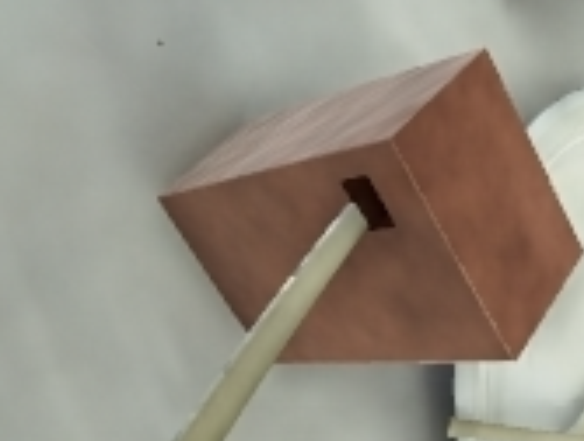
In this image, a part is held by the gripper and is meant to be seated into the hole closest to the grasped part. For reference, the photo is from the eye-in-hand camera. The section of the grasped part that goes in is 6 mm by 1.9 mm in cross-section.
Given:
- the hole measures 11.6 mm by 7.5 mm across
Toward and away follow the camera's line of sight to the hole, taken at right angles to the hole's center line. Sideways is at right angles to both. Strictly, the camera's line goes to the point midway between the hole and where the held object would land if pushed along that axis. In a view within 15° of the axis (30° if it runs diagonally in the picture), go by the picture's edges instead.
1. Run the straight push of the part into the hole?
No. Tilt the part's rear end 6° to the left and 19° away from the viewer, pivoting on its leading end. Turn it 6° clockwise, as seen from its rear end. Then slide it straight in.
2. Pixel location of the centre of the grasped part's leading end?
[357, 215]
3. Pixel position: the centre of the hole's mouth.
[368, 203]
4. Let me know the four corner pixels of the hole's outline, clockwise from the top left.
[339, 180], [367, 174], [397, 227], [368, 231]
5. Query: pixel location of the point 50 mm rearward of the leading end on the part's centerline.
[253, 383]
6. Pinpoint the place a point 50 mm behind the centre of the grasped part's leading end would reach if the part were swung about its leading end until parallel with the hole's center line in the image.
[182, 405]
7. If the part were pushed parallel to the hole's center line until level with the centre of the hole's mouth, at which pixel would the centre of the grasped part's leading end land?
[367, 205]
